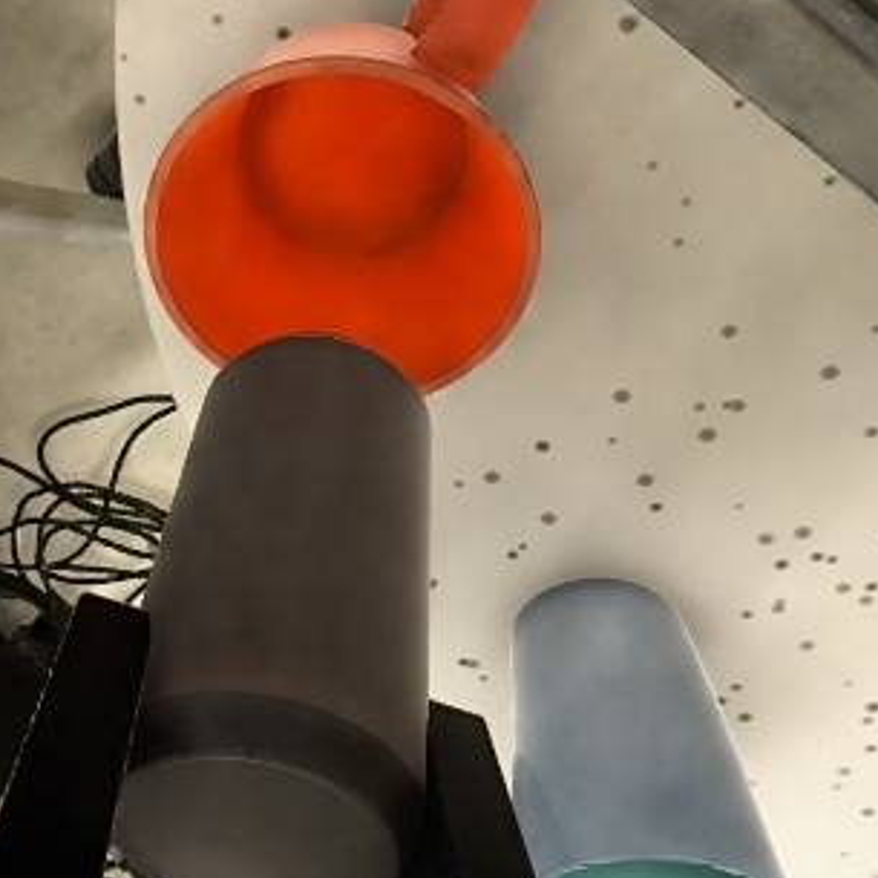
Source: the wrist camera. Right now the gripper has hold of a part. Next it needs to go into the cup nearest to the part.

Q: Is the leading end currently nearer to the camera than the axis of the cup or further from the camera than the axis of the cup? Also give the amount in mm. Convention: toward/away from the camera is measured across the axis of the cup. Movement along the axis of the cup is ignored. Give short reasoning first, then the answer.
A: Leading end at (318, 410), cup at (337, 250)
Gap along the axis ≈ 31.0 mm
Pushed straight in, it lands at (335, 284)
Its miss has a component of 33.4 px further from the camera
Scale that way ≈ 5.91 px/mm
Offset = 33.4 / 5.91 = 5.7 mm
=> 5.7 mm further

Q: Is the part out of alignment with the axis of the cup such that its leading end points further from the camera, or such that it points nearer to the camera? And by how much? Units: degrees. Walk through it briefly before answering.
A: If it were straight, the part would be seen about 37° from end-on
It's seen about 40° from end-on
Its back end leans 40 - 37 = 3° further from the camera, so its leading end points nearer to the camera
=> 3 degrees nearer

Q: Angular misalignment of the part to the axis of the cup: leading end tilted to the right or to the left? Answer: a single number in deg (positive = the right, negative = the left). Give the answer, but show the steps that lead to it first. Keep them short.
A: Leading end at (318, 410)
50 mm back along its center line: (257, 797)
If it were straight, that would be at (268, 782)
The difference has a component of 9.5 px to the left
At about 12.23 px/mm, that's 9.5 / 12.23 = 0.8 mm
Its back end leans asin(0.8 / 50) = 1° that way, so its leading end points to the right
=> 1
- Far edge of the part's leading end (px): (308, 484)
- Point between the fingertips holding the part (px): (256, 725)
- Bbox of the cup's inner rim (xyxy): [156, 76, 524, 399]
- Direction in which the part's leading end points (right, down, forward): [0.14, -0.51, 0.85]
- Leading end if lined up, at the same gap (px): (320, 372)
